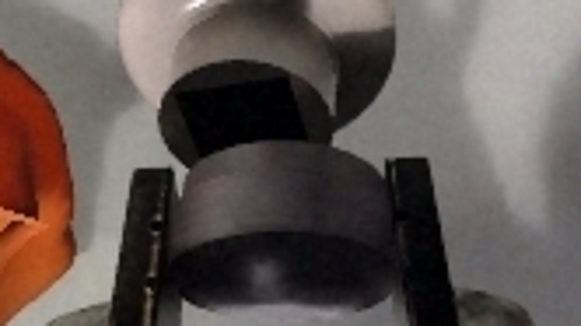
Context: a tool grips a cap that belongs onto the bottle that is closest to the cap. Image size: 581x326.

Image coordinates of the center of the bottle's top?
(245, 127)
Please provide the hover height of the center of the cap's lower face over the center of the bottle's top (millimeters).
8
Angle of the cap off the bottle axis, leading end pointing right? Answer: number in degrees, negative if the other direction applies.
-4
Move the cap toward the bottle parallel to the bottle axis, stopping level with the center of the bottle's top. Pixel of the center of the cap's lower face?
(286, 160)
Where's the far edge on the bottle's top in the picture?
(241, 188)
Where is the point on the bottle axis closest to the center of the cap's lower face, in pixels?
(241, 159)
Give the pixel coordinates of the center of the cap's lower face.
(284, 192)
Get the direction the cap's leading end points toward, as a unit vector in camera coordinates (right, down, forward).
[0.01, -0.78, 0.62]
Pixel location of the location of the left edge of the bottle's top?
(156, 119)
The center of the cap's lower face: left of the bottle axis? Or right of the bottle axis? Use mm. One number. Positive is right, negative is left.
8
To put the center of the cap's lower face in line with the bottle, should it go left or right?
Left
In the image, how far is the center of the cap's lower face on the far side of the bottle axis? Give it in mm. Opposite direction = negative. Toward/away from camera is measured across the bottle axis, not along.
7
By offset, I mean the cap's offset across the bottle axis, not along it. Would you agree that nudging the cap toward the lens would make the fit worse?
No
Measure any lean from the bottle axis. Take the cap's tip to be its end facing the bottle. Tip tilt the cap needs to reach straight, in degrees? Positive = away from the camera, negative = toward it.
+14°
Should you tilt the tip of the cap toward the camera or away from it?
away
